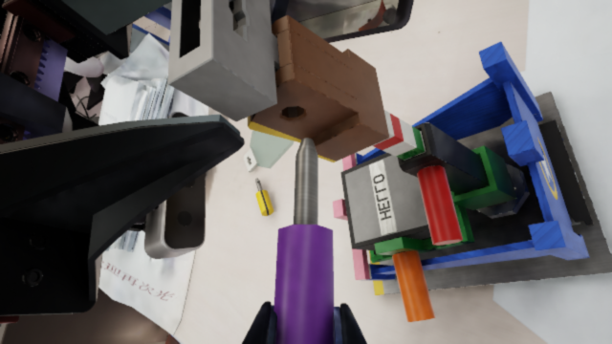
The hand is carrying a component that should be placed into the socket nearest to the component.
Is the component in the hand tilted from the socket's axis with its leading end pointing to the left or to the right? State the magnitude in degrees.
6° right
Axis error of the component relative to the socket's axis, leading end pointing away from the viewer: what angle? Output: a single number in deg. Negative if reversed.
4
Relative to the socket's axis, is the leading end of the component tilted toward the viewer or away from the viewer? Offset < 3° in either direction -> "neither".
away
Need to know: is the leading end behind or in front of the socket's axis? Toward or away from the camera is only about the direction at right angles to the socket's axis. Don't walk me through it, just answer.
in front
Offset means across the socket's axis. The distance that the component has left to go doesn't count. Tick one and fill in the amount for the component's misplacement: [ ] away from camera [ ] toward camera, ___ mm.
Toward camera, 1.5 mm
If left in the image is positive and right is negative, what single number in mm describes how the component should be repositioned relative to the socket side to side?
+3.8 mm
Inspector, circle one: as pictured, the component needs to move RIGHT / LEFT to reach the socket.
Left
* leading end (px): [307, 140]
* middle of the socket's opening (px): [292, 113]
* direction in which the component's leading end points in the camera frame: [0.02, -0.90, 0.44]
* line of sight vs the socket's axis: 59°
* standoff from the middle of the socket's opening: 11.1 mm
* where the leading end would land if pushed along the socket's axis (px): [303, 110]
